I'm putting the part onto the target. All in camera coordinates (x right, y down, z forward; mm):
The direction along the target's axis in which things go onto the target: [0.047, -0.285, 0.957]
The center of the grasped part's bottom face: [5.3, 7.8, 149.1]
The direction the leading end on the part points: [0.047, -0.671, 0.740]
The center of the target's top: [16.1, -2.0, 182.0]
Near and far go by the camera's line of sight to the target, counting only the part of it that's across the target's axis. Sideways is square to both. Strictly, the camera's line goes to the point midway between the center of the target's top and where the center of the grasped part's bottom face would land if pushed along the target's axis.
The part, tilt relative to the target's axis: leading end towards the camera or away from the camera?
towards
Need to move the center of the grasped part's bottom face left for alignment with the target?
no
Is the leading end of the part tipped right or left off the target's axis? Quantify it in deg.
right, 2°
